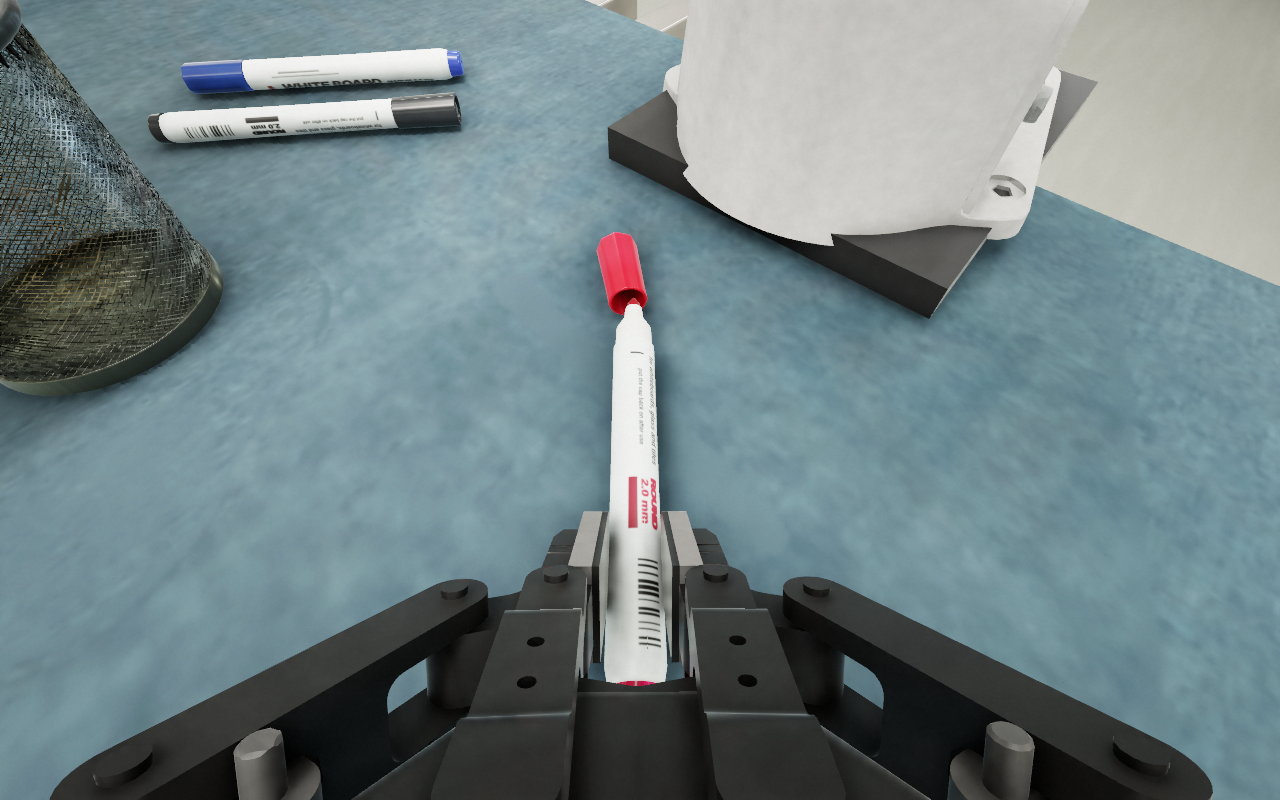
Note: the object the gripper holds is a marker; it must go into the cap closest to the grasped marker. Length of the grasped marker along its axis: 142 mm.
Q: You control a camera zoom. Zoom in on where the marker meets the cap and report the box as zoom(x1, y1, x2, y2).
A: zoom(580, 270, 700, 390)
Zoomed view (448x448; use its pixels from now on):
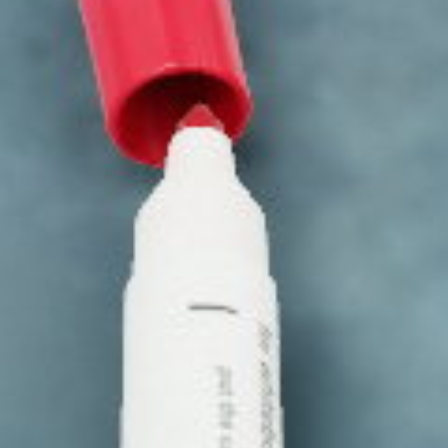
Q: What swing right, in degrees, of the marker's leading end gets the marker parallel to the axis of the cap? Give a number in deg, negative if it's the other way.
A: -8
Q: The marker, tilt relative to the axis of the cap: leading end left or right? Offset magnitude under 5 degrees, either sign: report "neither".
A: right
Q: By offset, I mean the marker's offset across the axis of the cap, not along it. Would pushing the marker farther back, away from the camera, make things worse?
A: No
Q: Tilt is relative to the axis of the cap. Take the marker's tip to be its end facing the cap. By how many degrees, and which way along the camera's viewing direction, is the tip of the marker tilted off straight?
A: 4° away from the camera
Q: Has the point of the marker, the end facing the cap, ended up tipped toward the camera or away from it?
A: Away from it
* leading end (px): x=199, y=109
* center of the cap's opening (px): x=179, y=118
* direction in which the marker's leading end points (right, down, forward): [-0.01, -0.80, 0.61]
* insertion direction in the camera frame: [-0.17, -0.81, 0.56]
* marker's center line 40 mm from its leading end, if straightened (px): x=268, y=417
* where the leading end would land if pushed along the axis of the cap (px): x=197, y=99
